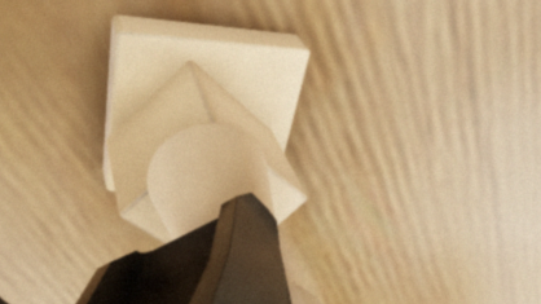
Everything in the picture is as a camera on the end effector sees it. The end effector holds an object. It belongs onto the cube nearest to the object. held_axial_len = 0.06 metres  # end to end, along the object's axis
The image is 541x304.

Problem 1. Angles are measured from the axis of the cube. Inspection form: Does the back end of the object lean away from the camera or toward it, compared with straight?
The back end leans 6.9° toward the camera.
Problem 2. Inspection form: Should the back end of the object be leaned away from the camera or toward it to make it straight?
The back end should be leaned 6.9° away from the camera.
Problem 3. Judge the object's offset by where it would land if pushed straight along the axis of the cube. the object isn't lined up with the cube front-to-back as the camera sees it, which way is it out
forward, toward the camera
